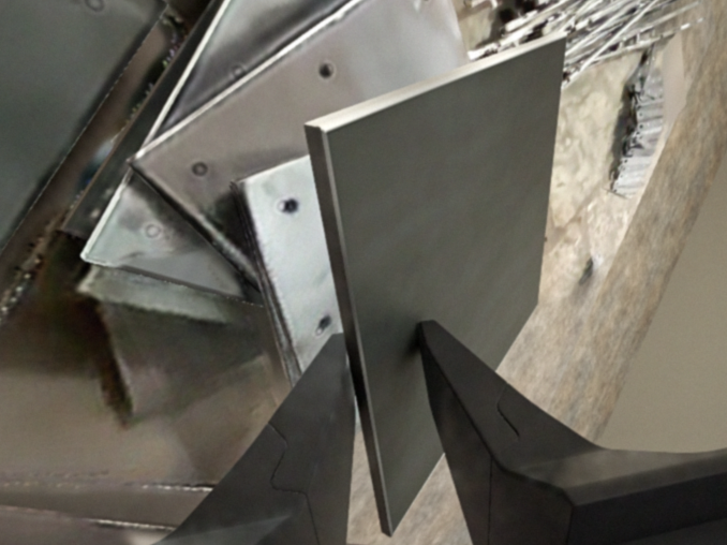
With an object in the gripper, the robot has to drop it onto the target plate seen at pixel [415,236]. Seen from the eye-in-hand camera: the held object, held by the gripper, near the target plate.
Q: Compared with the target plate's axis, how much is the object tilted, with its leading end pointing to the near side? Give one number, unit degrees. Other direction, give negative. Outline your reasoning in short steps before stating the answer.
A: If it were straight, the object would be seen about 57° from end-on
It's seen about 68° from end-on
Its rear end leans 68 - 57 = 11° to the far side, so its leading end points to the near side
=> 11
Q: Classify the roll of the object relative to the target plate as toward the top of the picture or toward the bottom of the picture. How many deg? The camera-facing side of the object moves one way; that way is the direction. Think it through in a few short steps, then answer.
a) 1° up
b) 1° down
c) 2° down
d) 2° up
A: Across its leading end, its midline runs from [474, 389] to [479, 58]
Matched to the target plate, that would run from [476, 385] to [475, 60]
So it's rolled about 2° toward the top of the picture
=> d
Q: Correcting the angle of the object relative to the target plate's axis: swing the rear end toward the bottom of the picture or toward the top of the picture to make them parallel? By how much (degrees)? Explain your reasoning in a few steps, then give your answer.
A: Leading end at [476, 260]
10 mm back along its center line: [504, 269]
If it were straight, that would be at [500, 270]
The difference has a component of 2.7 px toward the top of the picture
At about 3.13 px/mm, that's 2.7 / 3.13 = 0.9 mm
Its rear end leans asin(0.9 / 10) = 5° that way, so its leading end points toward the bottom of the picture
=> Down, 5°
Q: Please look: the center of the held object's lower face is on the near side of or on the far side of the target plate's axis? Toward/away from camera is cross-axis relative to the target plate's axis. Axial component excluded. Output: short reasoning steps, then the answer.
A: Leading end at [476, 260], target plate at [415, 236]
Gap along the axis ≈ 42.6 mm
Pushed straight on, it lands at [390, 226]
Its miss has a component of 27.2 px to the near side
Scale that way ≈ 1.72 px/mm
Offset = 27.2 / 1.72 = 15.8 mm
=> Near side
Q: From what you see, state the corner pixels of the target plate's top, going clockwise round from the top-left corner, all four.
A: [232, 183], [502, 83], [506, 262], [316, 411]
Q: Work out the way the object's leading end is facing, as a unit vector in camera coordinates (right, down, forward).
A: [-0.88, -0.25, 0.41]
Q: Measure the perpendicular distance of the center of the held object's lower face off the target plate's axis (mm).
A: 15.8 mm
